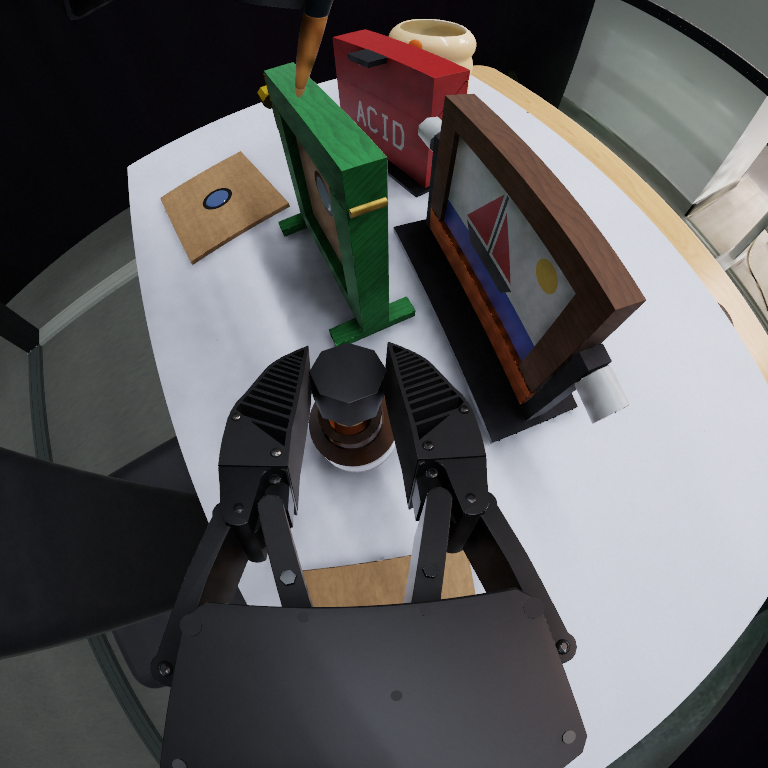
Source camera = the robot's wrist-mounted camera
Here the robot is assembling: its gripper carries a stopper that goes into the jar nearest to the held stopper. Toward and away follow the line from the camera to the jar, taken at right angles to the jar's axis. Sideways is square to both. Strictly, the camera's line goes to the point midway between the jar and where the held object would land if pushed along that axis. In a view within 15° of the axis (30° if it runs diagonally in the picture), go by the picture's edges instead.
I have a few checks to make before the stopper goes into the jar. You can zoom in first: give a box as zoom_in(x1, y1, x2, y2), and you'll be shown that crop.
zoom_in(260, 350, 400, 490)
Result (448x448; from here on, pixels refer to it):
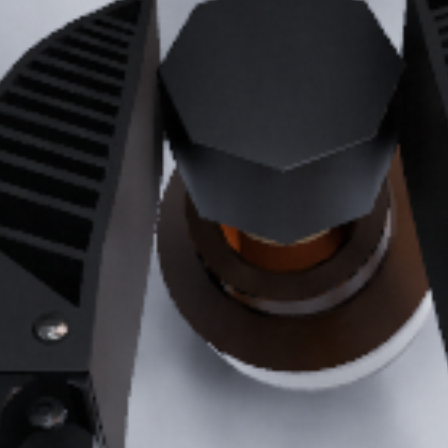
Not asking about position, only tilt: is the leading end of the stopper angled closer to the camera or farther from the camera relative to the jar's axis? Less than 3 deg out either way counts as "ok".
closer
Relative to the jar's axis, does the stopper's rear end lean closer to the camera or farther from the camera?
farther
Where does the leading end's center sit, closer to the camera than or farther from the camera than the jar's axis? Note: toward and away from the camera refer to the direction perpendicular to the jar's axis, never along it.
closer
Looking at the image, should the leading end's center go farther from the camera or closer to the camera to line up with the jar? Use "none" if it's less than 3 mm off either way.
farther
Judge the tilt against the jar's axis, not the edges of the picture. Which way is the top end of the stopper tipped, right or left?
It's tipped right.
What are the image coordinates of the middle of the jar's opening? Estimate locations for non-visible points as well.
(285, 200)
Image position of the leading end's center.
(285, 190)
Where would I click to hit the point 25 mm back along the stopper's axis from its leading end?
(282, 85)
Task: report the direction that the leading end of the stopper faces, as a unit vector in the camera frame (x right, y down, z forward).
[-0.06, 0.60, 0.80]
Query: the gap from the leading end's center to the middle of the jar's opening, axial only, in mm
19.8 mm
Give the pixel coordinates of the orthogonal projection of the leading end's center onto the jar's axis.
(271, 165)
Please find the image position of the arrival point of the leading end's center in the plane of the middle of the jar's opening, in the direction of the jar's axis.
(298, 223)
